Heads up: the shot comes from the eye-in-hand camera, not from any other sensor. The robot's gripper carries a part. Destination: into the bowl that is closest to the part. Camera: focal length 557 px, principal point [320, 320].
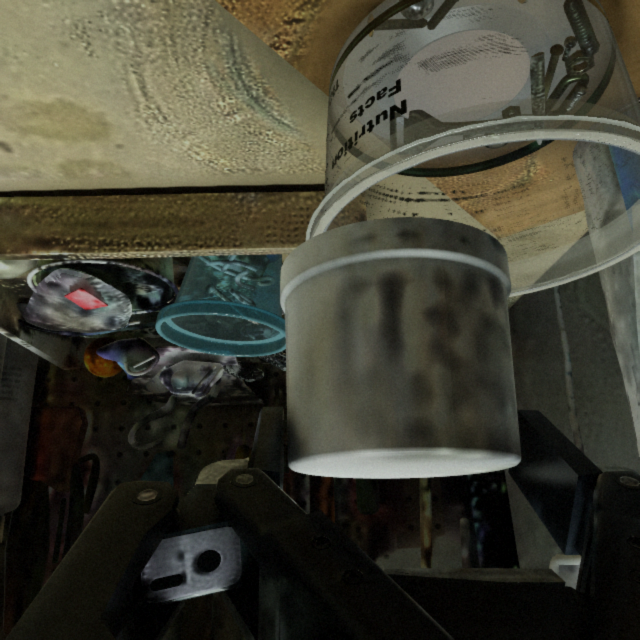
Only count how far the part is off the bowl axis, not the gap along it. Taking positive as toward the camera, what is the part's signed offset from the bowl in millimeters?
+7.4 mm
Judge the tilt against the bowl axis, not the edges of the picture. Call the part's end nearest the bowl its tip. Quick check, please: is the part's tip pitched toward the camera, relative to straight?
No
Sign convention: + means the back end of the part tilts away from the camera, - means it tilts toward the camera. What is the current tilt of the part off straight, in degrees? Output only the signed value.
-3
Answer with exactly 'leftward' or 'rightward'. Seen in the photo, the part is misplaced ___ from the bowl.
leftward
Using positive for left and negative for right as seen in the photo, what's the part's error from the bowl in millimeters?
+29.3 mm
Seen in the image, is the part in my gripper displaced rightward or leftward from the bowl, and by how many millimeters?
Leftward, 29.3 mm
